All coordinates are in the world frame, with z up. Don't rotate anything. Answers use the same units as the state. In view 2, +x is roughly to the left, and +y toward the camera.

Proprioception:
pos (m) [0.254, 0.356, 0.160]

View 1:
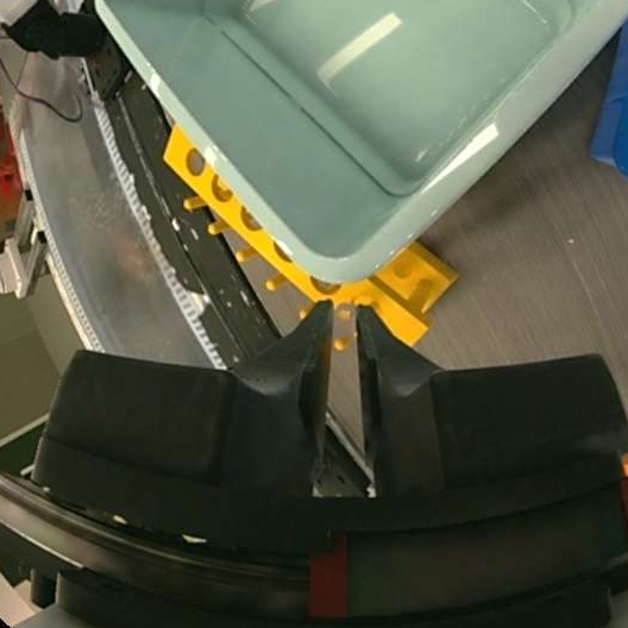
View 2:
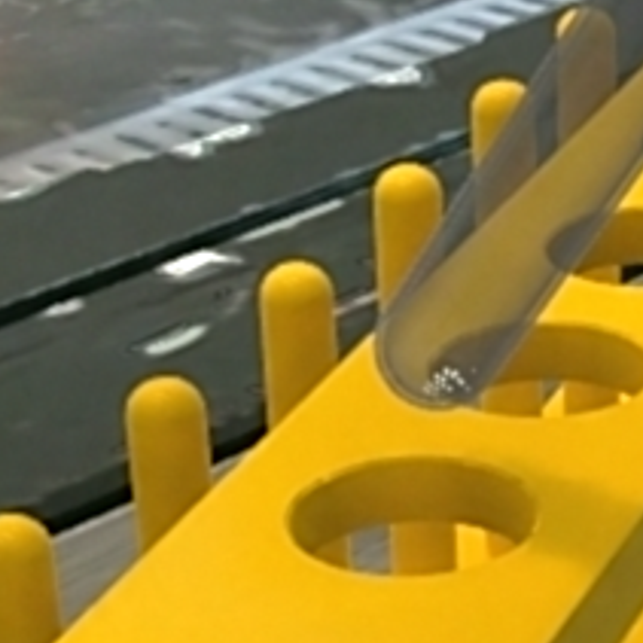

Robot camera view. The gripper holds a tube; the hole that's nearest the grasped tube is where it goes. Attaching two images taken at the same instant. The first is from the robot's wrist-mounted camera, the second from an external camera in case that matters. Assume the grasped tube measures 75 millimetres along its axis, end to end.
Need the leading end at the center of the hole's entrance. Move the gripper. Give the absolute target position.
[0.253, 0.366, 0.153]
